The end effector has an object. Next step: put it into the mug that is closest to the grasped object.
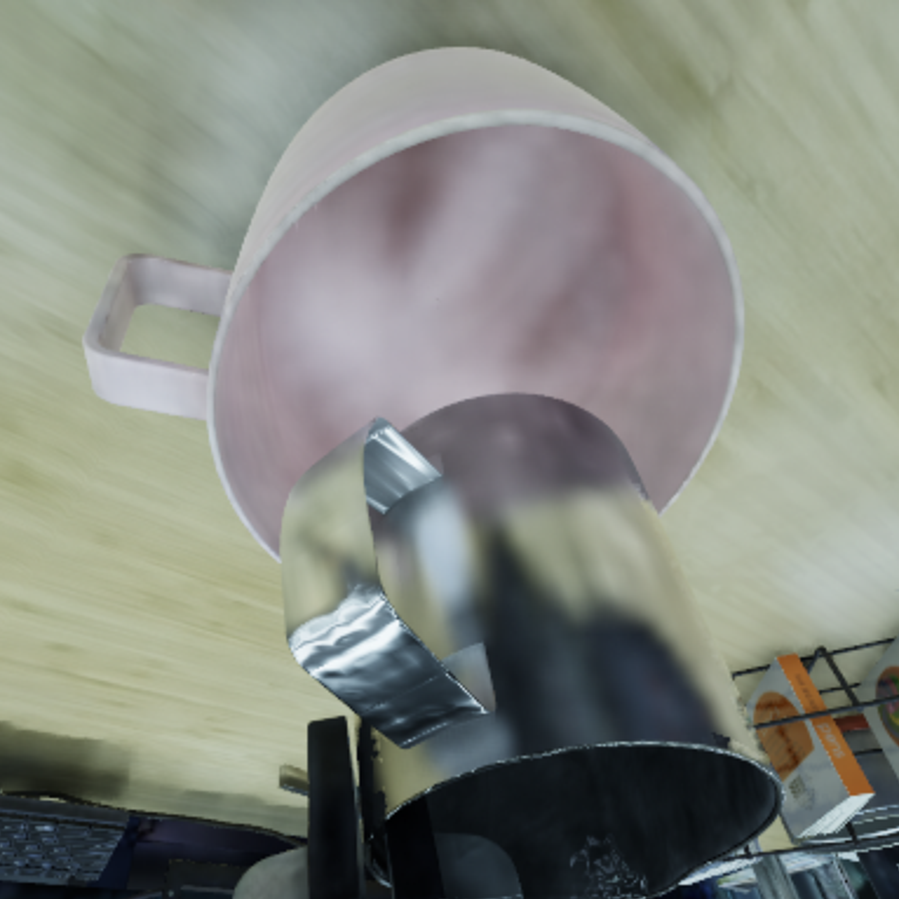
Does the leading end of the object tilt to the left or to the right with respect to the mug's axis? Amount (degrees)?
1 deg left

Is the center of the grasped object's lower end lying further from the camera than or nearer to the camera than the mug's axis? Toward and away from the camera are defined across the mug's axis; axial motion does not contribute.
further

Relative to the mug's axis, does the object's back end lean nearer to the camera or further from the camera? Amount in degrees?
5 deg nearer

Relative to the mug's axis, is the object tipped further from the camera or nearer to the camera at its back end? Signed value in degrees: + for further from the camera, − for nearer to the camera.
-5

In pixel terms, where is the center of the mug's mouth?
(466,457)

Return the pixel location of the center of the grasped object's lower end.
(484,535)

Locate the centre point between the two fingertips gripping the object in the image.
(364,745)

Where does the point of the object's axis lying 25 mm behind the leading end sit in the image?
(500,602)

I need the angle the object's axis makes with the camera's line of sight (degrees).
39

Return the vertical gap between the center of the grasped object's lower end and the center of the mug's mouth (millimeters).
11.7

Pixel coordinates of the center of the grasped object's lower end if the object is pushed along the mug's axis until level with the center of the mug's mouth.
(478,505)
